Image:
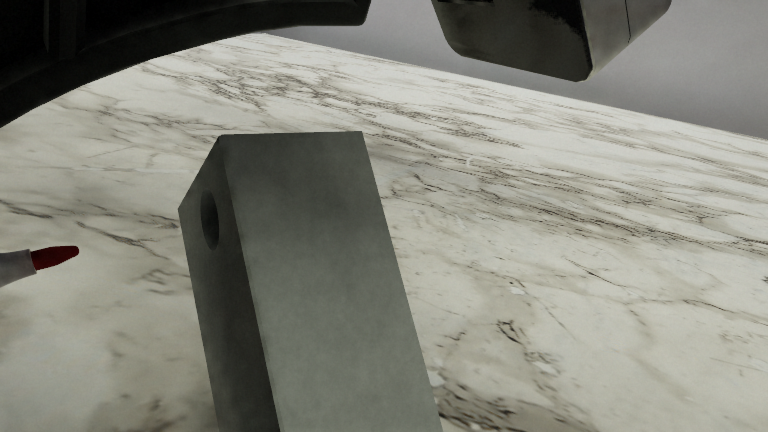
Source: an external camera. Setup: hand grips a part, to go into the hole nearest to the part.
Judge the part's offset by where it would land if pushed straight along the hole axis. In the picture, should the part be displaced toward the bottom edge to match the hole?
No
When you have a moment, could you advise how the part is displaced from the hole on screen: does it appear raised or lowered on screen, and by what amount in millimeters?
Lowered, 3 mm
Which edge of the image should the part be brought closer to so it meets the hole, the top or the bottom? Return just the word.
top
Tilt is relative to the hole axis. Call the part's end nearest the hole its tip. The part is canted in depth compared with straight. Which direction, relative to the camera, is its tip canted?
Toward the camera
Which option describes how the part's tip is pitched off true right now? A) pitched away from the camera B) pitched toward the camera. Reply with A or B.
B
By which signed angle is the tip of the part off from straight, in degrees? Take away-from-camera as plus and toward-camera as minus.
-5°
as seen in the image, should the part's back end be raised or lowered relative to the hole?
it should be raised.
